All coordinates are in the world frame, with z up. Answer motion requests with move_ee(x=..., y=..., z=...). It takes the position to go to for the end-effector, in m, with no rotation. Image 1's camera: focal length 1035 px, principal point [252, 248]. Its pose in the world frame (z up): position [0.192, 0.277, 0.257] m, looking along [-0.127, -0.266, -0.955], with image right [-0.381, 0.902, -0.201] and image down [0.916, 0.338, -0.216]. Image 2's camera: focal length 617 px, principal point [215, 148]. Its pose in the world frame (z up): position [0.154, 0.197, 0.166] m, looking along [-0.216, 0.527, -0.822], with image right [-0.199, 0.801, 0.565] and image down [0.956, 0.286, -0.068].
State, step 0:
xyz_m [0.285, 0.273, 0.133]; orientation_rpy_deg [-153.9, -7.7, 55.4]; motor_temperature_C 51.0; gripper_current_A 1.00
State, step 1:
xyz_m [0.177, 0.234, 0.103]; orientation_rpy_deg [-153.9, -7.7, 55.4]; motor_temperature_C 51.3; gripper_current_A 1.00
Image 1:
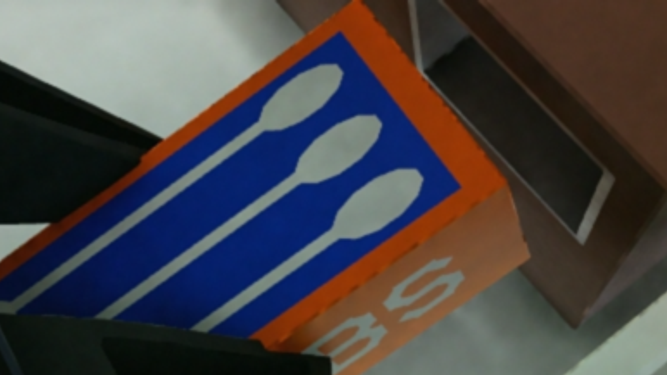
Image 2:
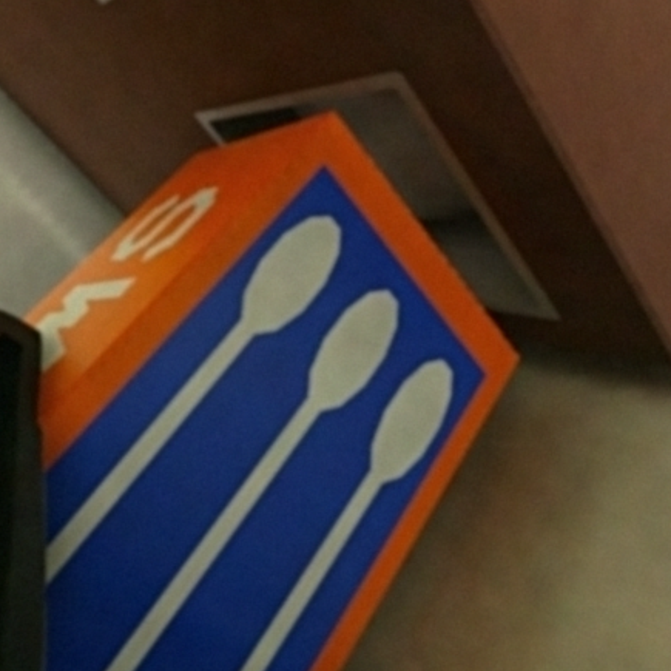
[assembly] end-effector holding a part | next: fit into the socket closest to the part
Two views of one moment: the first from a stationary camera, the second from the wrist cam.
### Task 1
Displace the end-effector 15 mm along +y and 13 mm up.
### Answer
move_ee(x=0.177, y=0.249, z=0.116)
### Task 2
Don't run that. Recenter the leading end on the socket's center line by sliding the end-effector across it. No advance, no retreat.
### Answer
move_ee(x=0.178, y=0.236, z=0.101)
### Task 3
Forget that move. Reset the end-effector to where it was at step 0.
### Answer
move_ee(x=0.285, y=0.273, z=0.133)
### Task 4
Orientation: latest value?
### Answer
[-153.9, -7.7, 55.4]
